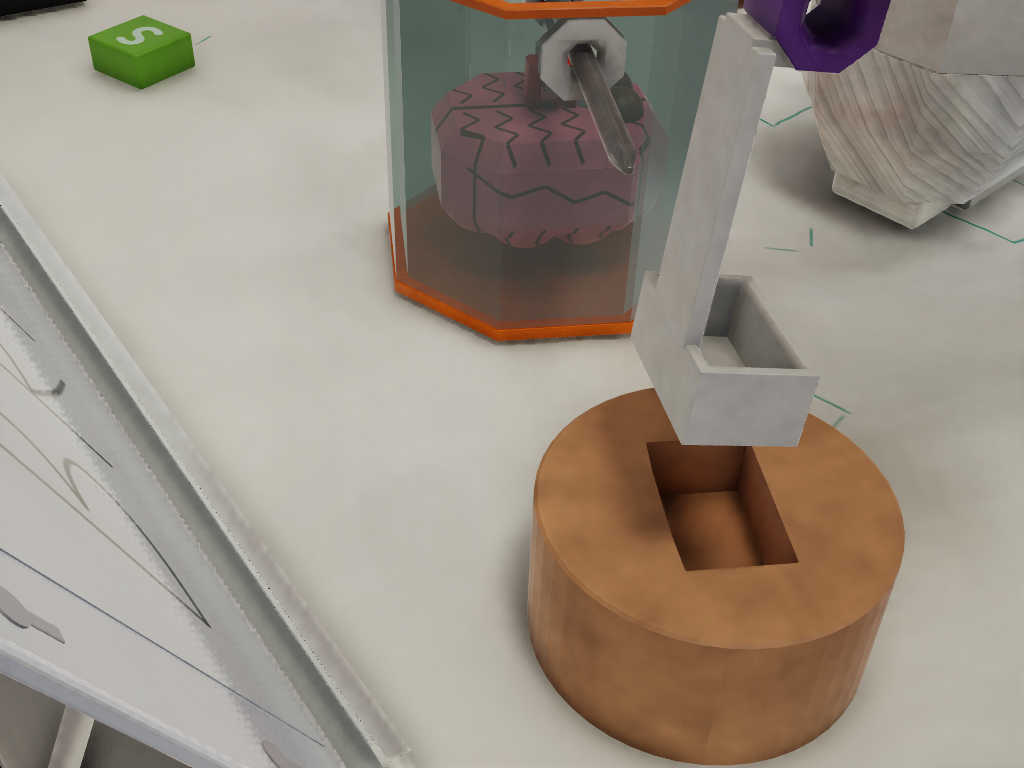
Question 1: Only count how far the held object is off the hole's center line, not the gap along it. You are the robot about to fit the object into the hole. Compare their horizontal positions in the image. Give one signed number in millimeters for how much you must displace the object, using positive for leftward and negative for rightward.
-5.7 mm
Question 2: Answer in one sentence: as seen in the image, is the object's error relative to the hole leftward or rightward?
Its error is leftward.
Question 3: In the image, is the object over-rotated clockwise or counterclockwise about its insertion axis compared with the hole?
counterclockwise
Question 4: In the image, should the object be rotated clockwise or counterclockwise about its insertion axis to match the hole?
clockwise
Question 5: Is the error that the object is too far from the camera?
No
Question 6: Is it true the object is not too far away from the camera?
Yes
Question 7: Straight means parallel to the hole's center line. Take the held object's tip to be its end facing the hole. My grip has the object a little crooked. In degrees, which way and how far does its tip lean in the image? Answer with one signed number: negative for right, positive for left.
5°
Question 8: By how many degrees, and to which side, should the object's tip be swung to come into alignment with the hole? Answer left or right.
5 degrees, right
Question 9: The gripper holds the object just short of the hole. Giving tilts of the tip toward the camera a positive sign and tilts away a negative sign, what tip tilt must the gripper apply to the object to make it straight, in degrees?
-8°
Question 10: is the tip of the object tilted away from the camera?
no
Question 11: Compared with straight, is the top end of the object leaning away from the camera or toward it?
Away
